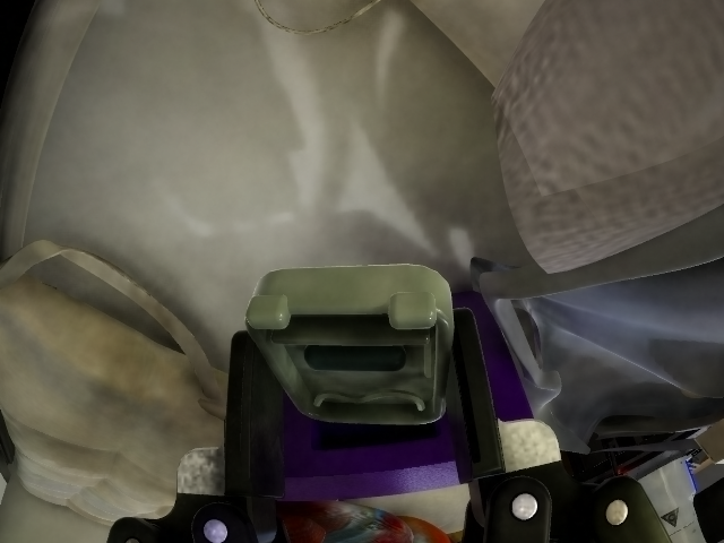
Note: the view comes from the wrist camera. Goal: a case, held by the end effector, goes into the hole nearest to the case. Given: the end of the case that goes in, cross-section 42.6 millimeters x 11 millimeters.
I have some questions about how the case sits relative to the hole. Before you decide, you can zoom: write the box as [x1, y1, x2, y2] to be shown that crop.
[210, 200, 550, 540]
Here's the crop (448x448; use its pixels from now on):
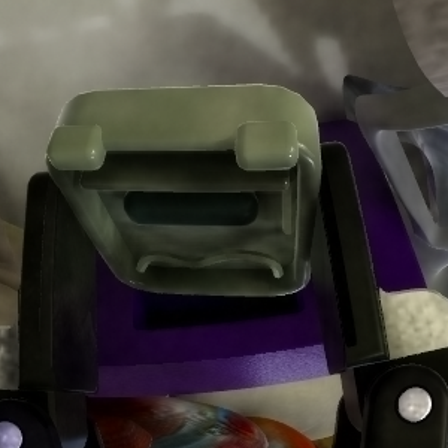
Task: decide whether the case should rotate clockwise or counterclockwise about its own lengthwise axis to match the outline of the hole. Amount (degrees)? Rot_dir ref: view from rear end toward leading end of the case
9° counterclockwise
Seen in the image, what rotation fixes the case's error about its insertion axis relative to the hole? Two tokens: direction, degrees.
anticlockwise 9
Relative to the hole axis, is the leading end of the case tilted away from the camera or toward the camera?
away
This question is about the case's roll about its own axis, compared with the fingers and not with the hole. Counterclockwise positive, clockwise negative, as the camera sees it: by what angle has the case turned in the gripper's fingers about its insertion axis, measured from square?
-9°
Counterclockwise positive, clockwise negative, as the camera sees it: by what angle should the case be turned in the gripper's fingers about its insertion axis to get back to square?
9°
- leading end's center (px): (217, 276)
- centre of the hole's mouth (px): (216, 301)
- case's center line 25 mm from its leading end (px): (203, 222)
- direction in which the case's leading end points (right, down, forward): [0.13, 0.71, 0.69]
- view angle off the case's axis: 25°
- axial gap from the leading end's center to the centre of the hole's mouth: 14.3 mm
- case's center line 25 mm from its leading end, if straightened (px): (203, 215)
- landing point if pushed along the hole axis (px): (222, 301)
